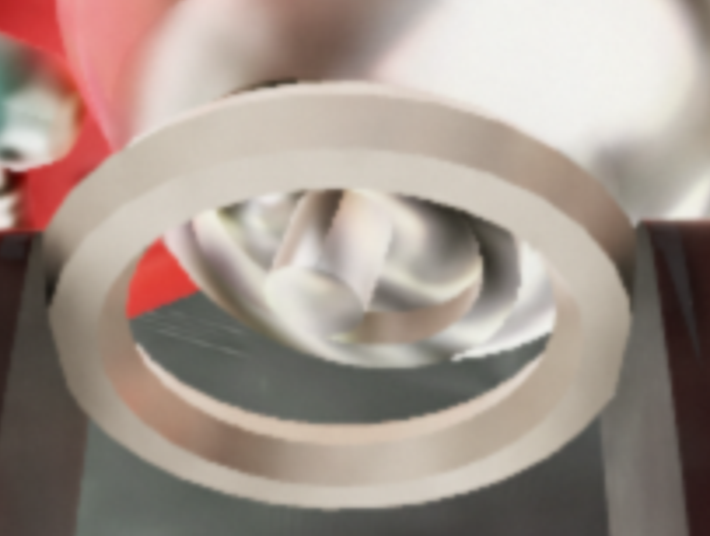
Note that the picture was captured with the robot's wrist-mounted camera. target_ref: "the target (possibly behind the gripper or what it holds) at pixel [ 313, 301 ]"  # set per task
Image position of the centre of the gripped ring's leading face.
(341, 293)
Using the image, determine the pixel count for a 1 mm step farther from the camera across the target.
7.9
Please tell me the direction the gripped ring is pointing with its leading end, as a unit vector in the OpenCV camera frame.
[0.06, -0.68, 0.73]
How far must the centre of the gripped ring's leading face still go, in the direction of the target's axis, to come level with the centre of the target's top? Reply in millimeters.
6 mm
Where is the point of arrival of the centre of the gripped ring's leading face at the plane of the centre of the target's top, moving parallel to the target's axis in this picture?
(365, 226)
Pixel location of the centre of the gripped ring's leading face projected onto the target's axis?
(289, 365)
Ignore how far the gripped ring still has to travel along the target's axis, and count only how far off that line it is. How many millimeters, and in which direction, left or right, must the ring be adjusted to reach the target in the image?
2 mm, left
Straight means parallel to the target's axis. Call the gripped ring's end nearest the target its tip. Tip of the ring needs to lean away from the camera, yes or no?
No
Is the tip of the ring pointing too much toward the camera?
No
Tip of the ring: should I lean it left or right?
Right.
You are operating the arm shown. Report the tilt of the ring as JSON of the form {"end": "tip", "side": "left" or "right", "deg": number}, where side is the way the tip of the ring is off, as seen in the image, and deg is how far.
{"end": "tip", "side": "left", "deg": 15}
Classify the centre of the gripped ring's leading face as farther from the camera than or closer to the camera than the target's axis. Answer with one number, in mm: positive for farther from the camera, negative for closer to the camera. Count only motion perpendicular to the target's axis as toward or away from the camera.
-10
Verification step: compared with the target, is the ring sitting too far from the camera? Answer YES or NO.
NO
